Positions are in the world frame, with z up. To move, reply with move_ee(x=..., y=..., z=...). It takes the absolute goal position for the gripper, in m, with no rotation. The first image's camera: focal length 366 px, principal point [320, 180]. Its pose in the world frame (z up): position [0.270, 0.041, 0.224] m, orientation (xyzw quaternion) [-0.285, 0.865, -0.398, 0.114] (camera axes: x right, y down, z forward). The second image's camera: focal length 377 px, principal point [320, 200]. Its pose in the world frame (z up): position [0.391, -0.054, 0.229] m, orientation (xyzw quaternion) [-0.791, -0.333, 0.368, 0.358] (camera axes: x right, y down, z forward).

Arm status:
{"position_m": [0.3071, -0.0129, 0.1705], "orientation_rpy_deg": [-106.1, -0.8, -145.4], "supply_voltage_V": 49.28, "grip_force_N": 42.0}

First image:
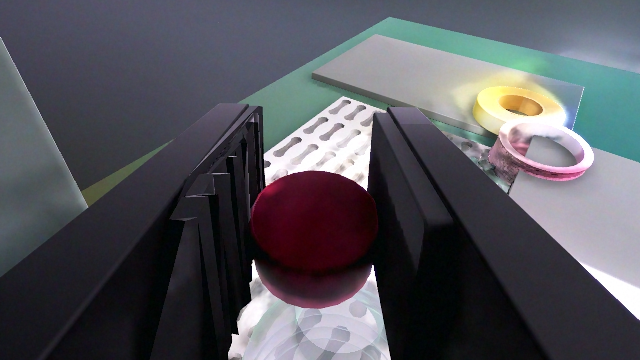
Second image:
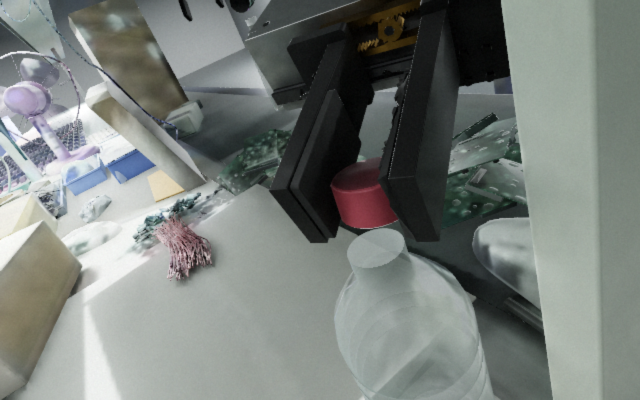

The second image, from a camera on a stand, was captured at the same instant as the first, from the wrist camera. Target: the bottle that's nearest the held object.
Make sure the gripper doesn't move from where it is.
move_ee(x=0.3071, y=-0.0129, z=0.1705)
